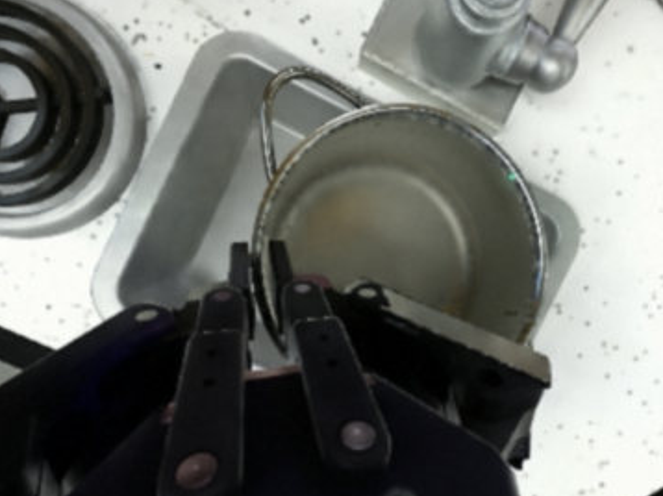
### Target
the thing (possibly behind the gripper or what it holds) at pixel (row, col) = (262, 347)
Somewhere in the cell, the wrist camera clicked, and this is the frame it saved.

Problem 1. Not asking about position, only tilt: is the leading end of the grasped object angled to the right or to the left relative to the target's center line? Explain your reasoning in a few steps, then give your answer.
Leading end at (373, 264)
50 mm back along its center line: (405, 261)
If it were straight, that would be at (384, 269)
The difference has a component of 21.1 px to the right
At about 2.27 px/mm, that's 21.1 / 2.27 = 9.3 mm
Its back end leans asin(9.3 / 50) = 11° that way, so its leading end points to the left
Answer: Left
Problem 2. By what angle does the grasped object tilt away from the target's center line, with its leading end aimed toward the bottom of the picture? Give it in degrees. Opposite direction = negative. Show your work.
Leading end at (373, 264)
50 mm back along its center line: (405, 261)
If it were straight, that would be at (384, 269)
The difference has a component of 8.2 px toward the top of the picture
At about 2.28 px/mm, that's 8.2 / 2.28 = 3.6 mm
Its back end leans asin(3.6 / 50) = 4° that way, so its leading end points toward the bottom of the picture
Answer: 4
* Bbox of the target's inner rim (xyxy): [110, 48, 566, 451]
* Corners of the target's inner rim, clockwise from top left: (227, 48), (566, 226), (454, 451), (110, 301)
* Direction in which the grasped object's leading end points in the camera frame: [-0.26, 0.00, 0.96]
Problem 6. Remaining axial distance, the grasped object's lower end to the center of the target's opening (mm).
Unclear from nearly end-on: about 3 to 27 mm. A look from the side would settle it.
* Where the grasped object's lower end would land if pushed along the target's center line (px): (371, 263)
